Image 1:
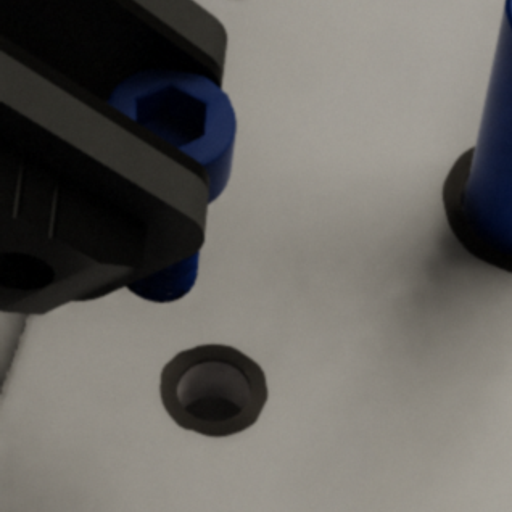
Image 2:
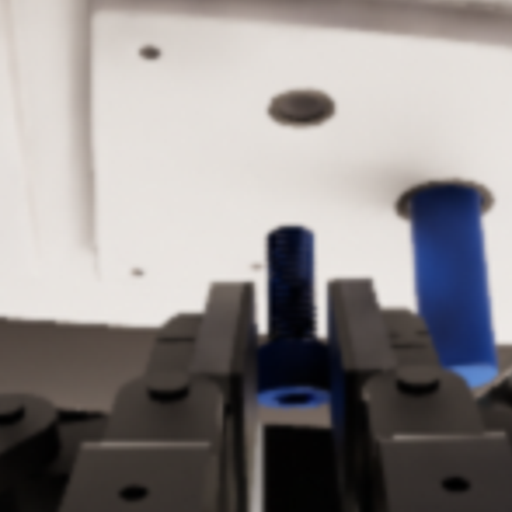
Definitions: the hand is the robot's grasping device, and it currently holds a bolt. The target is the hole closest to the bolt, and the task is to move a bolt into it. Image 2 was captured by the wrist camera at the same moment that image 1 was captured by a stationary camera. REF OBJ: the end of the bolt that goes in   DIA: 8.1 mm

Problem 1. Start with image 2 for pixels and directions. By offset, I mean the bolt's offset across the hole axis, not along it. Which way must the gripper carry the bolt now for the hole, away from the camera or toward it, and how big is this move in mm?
Away from the camera, 6.1 mm.
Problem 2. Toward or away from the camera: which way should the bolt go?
Away from the camera
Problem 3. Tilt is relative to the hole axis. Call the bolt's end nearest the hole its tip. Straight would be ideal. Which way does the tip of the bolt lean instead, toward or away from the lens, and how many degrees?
Toward the lens, 2.5°
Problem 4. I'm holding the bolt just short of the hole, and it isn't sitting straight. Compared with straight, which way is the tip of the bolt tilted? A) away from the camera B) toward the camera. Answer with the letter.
B
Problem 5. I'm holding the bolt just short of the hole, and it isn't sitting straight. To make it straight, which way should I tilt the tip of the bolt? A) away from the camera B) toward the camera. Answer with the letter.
A
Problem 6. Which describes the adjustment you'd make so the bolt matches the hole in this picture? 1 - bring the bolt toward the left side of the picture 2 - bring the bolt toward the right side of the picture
2
